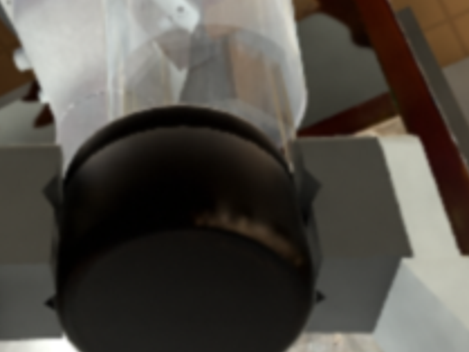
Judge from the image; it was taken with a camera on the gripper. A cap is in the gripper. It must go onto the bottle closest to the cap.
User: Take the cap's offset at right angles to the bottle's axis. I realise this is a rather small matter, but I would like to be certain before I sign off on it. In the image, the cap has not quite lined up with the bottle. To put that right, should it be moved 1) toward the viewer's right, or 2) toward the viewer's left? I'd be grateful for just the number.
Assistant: 1
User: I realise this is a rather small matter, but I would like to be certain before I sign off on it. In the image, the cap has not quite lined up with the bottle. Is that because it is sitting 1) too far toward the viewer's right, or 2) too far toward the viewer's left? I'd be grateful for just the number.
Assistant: 2
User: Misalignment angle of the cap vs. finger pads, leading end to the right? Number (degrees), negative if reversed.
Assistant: +0.2
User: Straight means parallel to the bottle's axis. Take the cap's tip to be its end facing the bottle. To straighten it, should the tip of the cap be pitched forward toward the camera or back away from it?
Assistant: The tip should be pitched forward toward the camera.
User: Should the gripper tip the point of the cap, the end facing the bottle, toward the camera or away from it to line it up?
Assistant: Toward the camera
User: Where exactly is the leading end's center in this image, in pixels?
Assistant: [177, 195]
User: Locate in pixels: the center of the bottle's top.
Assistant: [212, 167]
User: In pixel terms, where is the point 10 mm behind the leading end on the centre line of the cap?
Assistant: [181, 255]
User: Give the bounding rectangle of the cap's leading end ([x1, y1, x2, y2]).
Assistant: [62, 103, 292, 276]
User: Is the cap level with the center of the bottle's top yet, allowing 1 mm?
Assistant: no
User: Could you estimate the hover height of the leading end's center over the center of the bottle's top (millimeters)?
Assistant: 4.6
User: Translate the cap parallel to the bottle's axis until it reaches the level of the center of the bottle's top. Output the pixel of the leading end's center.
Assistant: [175, 169]
